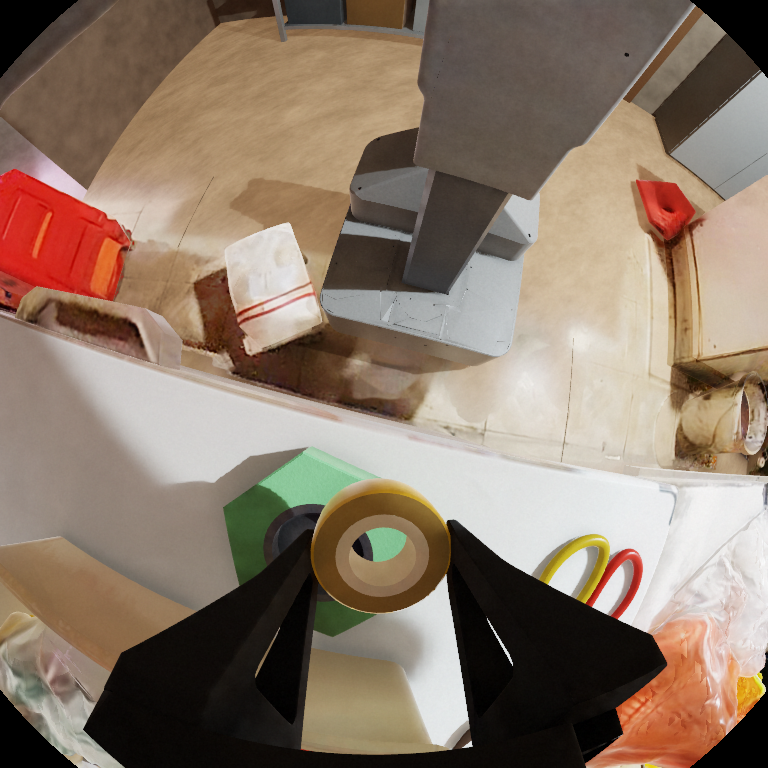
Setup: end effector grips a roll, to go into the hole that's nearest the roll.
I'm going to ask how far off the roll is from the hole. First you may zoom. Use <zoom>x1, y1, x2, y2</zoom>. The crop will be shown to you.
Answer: <zoom>200, 360, 560, 720</zoom>
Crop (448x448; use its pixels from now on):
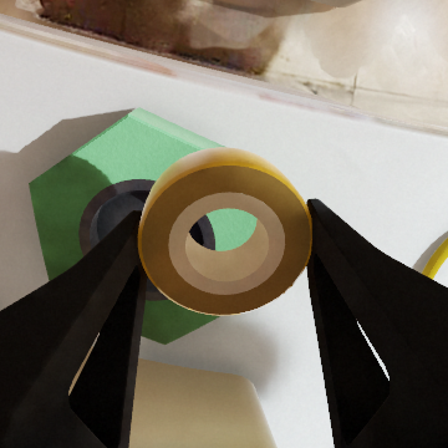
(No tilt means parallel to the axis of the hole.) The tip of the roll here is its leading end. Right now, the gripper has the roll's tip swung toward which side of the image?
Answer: Left
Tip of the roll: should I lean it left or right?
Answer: Right.
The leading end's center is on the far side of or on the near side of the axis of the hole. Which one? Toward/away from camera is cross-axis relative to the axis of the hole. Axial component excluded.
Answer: near side
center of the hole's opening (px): (145, 243)
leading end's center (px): (221, 219)
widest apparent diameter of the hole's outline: 116 px
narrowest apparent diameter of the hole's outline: 99 px
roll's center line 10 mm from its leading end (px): (224, 233)
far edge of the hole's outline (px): (137, 290)
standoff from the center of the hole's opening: 3.9 cm
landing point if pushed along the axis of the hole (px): (219, 181)
